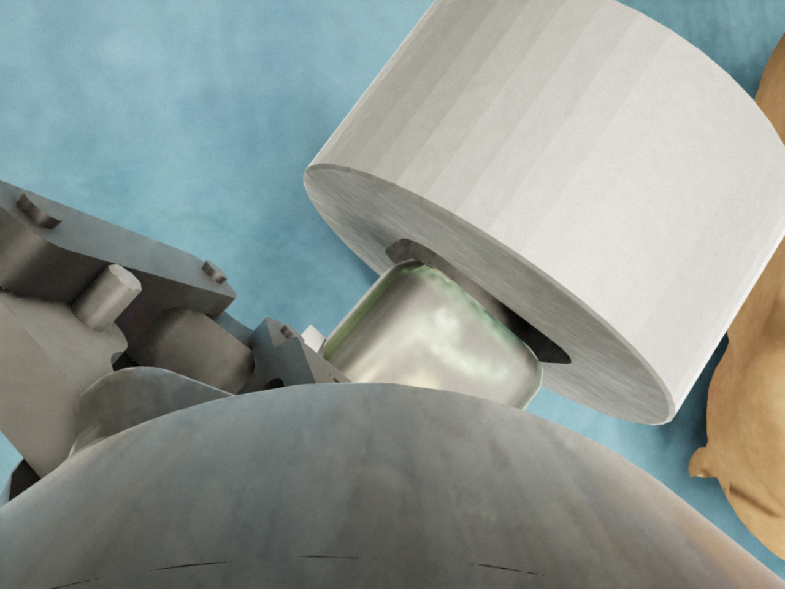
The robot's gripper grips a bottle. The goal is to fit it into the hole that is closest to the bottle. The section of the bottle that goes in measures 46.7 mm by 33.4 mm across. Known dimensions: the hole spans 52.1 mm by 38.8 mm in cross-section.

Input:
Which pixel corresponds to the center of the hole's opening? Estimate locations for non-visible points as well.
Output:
[473, 304]
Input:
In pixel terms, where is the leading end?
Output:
[469, 313]
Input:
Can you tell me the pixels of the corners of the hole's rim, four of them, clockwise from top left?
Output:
[379, 252], [409, 232], [585, 365], [523, 360]
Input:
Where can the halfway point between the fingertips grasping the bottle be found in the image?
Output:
[366, 435]
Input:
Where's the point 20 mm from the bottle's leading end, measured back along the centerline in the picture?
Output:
[420, 375]
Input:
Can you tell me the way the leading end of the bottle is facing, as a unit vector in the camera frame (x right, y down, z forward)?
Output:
[0.63, -0.76, 0.17]
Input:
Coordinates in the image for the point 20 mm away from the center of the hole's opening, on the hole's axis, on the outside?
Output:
[430, 368]
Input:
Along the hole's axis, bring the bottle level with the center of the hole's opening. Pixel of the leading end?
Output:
[477, 302]
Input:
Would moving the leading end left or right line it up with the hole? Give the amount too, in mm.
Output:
Left, 0.6 mm
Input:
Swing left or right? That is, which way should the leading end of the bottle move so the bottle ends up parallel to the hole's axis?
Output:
Left
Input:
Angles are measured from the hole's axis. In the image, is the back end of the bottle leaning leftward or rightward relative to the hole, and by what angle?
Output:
Leftward, 4°
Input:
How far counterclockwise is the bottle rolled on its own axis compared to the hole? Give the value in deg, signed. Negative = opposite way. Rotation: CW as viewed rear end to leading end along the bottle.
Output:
2
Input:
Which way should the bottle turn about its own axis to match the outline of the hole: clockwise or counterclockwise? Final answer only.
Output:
Clockwise
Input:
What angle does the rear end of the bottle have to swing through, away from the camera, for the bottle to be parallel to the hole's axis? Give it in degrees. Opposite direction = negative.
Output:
1
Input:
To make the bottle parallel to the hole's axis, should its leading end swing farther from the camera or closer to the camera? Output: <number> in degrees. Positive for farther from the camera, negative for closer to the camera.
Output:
-1
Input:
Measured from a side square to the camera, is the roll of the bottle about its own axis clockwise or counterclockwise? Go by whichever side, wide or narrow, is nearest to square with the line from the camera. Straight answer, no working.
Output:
Clockwise
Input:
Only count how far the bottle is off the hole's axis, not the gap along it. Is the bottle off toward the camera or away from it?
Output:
toward
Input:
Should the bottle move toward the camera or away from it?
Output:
away
